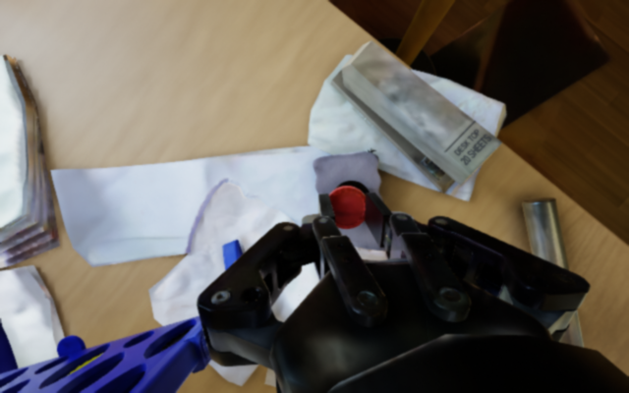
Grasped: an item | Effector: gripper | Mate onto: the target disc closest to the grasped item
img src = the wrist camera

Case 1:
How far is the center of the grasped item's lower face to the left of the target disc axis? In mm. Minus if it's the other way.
6
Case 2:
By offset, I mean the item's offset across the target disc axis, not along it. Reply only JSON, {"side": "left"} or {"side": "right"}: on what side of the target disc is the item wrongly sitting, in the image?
{"side": "left"}
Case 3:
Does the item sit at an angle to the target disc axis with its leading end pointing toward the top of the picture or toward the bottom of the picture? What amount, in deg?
Hard to tell from this view: somewhere between 21° up and 10° down. A closer look or another angle would help.
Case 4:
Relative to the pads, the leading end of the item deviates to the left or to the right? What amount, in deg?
Can't tell exactly from this view: somewhere between 5° left and 24° right. I'd look again from closer, or from another side.
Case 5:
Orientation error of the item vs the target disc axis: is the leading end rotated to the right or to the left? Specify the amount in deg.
Can't tell exactly from this view: somewhere between 33° left and 2° left. I'd look again from closer, or from another side.
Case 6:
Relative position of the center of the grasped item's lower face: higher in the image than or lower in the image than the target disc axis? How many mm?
Lower, 4 mm
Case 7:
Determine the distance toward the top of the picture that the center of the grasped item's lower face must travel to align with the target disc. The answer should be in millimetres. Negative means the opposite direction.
4
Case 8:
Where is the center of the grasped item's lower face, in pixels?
(346, 206)
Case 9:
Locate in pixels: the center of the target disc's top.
(351, 199)
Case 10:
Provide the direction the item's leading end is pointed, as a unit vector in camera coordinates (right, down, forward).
[-0.06, -0.24, 0.97]
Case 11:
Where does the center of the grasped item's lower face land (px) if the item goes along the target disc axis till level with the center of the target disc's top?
(344, 204)
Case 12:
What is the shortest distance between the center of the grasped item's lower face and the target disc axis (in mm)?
7 mm
